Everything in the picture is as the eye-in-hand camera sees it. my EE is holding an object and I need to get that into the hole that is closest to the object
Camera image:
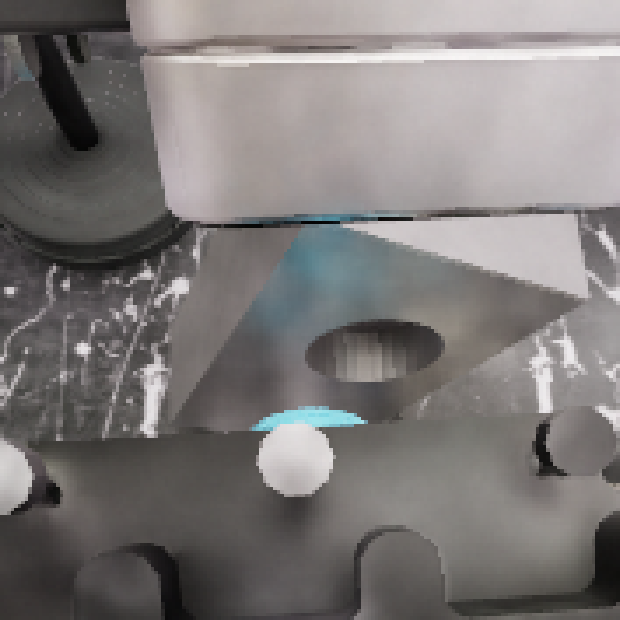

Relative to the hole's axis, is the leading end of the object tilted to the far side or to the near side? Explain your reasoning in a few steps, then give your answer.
If it were straight, the object would be seen about 72° from end-on
It's seen about 65° from end-on
Its tail end leans 72 - 65 = 7° to the near side, so its leading end points to the far side
Final answer: Far side

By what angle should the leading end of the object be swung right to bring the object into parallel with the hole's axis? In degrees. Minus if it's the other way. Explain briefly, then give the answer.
Leading end at (309, 431)
10 mm back along its center line: (311, 463)
If it were straight, that would be at (311, 464)
The difference has a component of 0.3 px right
At about 3.48 px/mm, that's 0.3 / 3.48 = 0.1 mm
Its tail end leans asin(0.1 / 10) = 1° that way, so its leading end points left
Final answer: 1
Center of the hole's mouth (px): (374, 354)
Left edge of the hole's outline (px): (304, 358)
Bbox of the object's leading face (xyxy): [250, 403, 368, 454]
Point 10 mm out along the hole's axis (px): (376, 384)
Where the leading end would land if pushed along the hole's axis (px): (305, 350)
